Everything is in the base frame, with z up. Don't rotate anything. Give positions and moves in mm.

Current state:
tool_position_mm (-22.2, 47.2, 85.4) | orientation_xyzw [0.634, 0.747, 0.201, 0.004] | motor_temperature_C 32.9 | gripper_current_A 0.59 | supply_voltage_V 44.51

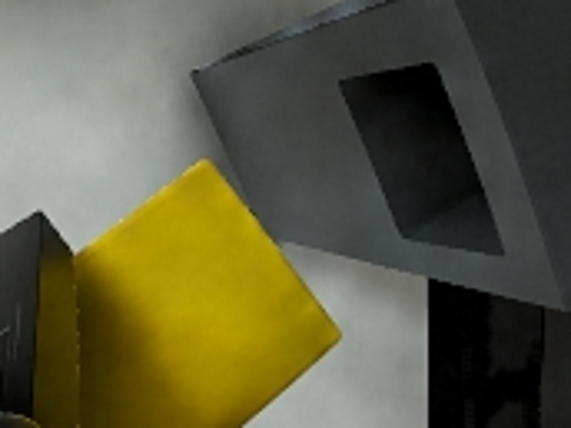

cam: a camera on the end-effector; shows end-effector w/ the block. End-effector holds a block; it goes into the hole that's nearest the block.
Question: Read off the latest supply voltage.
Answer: 44.51 V
